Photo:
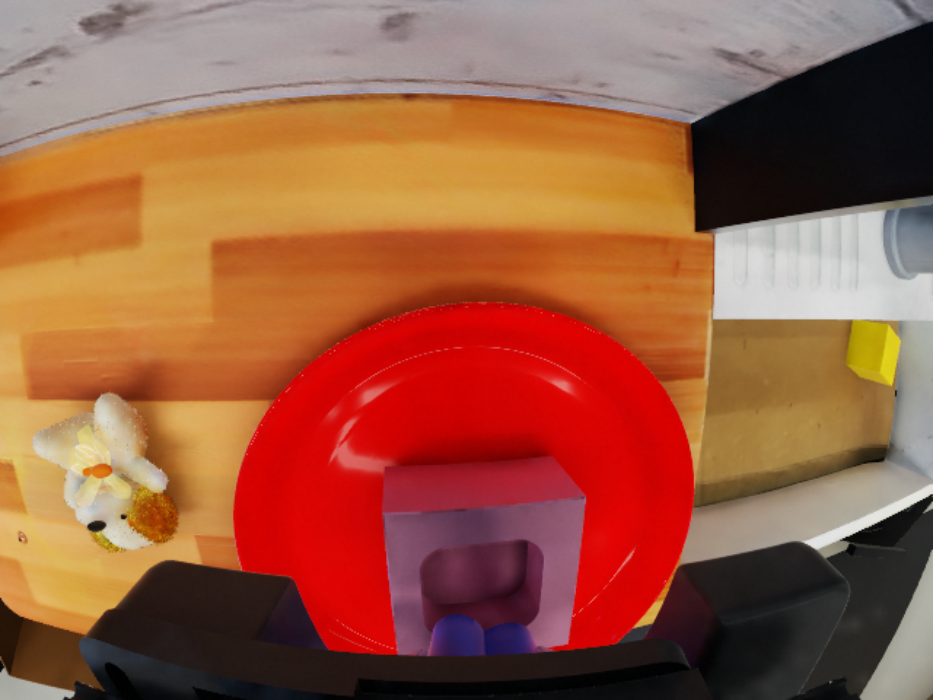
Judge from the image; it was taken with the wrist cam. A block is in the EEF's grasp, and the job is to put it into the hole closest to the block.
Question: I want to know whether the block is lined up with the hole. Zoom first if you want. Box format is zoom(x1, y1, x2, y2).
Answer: zoom(330, 440, 590, 700)
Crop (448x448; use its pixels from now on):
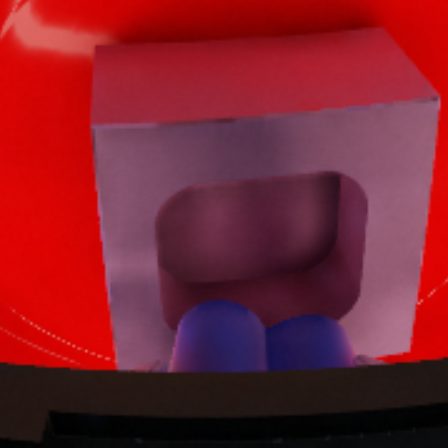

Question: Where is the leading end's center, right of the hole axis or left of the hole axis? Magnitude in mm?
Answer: Left, 7.5 mm

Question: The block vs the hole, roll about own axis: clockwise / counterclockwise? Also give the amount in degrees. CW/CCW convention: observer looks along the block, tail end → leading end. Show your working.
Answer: Across its leading end, its midline runs from (169, 367) to (340, 394)
Matched to the hole, that would run from (168, 383) to (342, 377)
So it's rolled about 13° clockwise
Final answer: Clockwise, 13°

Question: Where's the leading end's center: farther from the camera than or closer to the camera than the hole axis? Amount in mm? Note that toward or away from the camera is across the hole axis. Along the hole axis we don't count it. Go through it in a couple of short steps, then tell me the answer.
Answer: Leading end at (255, 382), hole at (263, 262)
Gap along the axis ≈ 8.9 mm
Pushed straight in, it lands at (248, 354)
Its miss has a component of 85.4 px farther from the camera
Scale that way ≈ 3.42 px/mm
Offset = 85.4 / 3.42 = 25.0 mm
Final answer: Farther, 25.0 mm

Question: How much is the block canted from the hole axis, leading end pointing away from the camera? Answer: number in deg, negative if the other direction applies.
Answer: 22

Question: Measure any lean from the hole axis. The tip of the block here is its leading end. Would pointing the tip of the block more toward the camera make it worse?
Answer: No

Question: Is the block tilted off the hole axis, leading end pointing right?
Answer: Yes

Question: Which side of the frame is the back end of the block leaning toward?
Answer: Left

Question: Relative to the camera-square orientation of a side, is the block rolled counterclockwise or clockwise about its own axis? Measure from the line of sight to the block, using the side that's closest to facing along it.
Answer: Clockwise
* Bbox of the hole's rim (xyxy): [152, 165, 371, 344]
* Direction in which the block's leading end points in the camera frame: [0.01, 0.20, 0.98]
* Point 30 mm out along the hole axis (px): (293, 367)
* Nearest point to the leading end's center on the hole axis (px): (271, 290)
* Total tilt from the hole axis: 23°
